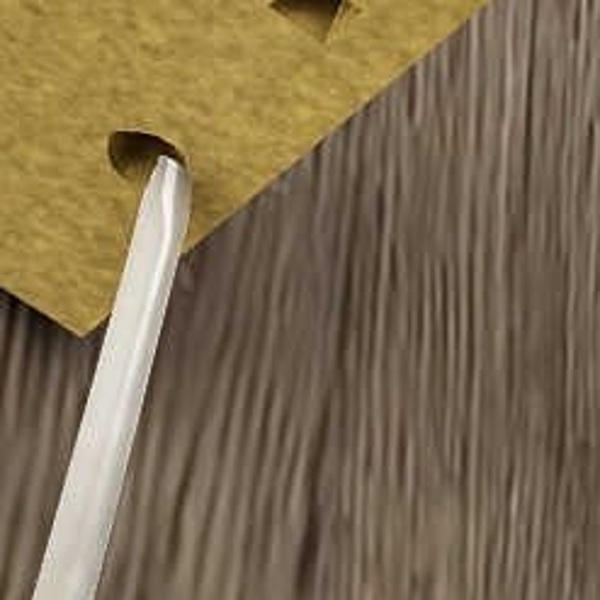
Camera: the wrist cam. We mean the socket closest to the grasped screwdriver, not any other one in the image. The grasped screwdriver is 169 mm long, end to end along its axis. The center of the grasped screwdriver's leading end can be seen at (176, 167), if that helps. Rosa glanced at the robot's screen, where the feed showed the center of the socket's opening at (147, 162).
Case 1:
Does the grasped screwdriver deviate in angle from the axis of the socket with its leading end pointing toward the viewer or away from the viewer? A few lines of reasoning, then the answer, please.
Leading end at (176, 167)
50 mm back along its center line: (81, 529)
If it were straight, that would be at (3, 559)
The difference has a component of 47.5 px toward the viewer
At about 5.15 px/mm, that's 47.5 / 5.15 = 9.2 mm
Its tail end leans asin(9.2 / 50) = 11° that way, so its leading end points away from the viewer
So: Away
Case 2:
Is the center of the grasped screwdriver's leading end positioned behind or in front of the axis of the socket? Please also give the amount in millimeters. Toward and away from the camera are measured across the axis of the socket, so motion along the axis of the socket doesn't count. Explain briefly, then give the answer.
Leading end at (176, 167), socket at (147, 162)
Gap along the axis ≈ 0.8 mm
Pushed straight in, it lands at (178, 162)
Its miss has a component of 12.3 px toward the viewer
Scale that way ≈ 5.68 px/mm
Offset = 12.3 / 5.68 = 2.2 mm
So: 2.2 mm in front
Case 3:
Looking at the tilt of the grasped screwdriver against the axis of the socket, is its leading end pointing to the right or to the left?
Left
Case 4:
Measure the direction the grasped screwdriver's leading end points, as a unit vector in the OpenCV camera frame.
[0.14, -0.62, 0.77]
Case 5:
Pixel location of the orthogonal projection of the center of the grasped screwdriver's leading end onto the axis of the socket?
(145, 167)
